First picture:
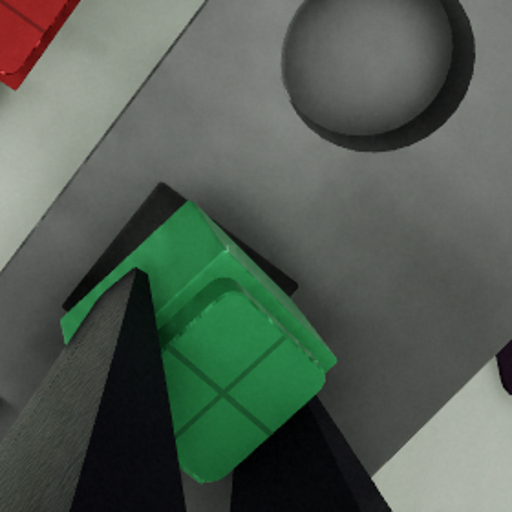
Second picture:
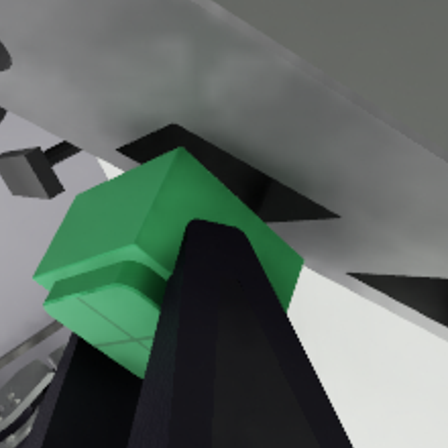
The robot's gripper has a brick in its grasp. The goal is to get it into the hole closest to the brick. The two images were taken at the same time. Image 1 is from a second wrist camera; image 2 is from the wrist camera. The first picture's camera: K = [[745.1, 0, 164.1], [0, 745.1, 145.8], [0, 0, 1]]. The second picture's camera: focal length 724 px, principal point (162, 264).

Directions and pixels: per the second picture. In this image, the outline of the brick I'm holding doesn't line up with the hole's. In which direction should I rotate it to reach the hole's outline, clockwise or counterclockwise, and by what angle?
Counterclockwise, 11.3°.

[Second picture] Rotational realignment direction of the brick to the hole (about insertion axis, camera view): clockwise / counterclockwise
counterclockwise

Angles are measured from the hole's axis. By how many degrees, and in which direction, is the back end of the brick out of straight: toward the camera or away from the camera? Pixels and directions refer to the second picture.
21.0°, toward the camera

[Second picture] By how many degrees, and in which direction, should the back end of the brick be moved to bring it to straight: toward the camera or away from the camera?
21.0°, away from the camera

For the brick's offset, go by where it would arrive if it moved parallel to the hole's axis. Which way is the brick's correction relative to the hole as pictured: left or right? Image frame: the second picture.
Right

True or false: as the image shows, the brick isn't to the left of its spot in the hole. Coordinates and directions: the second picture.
False

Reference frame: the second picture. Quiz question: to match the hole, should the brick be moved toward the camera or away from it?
Away from it

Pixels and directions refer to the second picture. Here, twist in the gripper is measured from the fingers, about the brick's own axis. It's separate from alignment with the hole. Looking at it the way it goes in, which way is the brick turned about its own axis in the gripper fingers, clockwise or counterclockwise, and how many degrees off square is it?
10.4° clockwise

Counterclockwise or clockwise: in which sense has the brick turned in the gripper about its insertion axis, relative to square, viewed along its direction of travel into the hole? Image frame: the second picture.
Clockwise

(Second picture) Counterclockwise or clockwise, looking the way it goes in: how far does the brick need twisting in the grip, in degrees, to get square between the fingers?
counterclockwise, 10.4 degrees
